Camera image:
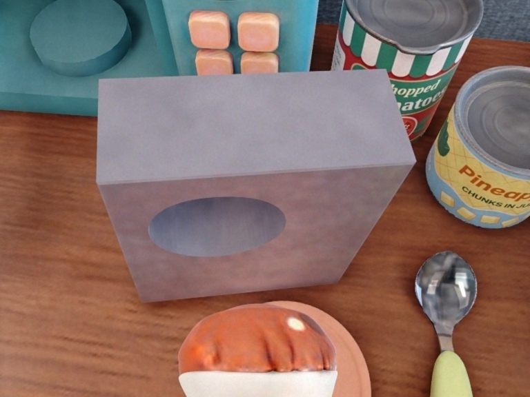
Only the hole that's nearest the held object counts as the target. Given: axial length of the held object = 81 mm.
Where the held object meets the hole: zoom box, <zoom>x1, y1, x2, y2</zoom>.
<zoom>110, 87, 420, 397</zoom>
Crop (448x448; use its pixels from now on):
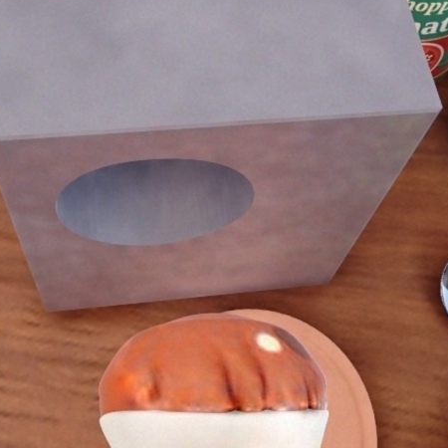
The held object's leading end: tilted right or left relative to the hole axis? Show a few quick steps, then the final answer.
Leading end at (209, 319)
20 mm back along its center line: (213, 410)
If it were straight, that would be at (221, 409)
The difference has a component of 7.4 px left
At about 4.66 px/mm, that's 7.4 / 4.66 = 1.6 mm
Its tail end leans asin(1.6 / 20) = 5° that way, so its leading end points right
So: right
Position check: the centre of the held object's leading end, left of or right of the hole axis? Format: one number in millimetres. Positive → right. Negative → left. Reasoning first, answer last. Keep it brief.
Leading end at (209, 319), hole at (156, 205)
Gap along the axis ≈ 32.3 mm
Pushed straight in, it lands at (193, 192)
Its miss has a component of 38.3 px right
Scale that way ≈ 3.99 px/mm
Offset = 38.3 / 3.99 = 9.6 mm
So: 9.6
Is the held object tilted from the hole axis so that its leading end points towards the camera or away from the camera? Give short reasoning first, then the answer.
Leading end at (209, 319)
20 mm back along its center line: (213, 410)
If it were straight, that would be at (221, 409)
The difference has a component of 0.5 px away from the camera
At about 0.83 px/mm, that's 0.5 / 0.83 = 0.6 mm
Its tail end leans asin(0.6 / 20) = 2° that way, so its leading end points towards the camera
So: towards
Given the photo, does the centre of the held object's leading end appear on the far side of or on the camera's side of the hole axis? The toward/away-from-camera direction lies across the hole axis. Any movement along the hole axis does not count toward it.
camera's side
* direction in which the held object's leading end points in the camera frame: [-0.06, -0.89, 0.45]
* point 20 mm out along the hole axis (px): (163, 280)
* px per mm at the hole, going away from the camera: 1.7
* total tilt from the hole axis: 5 degrees
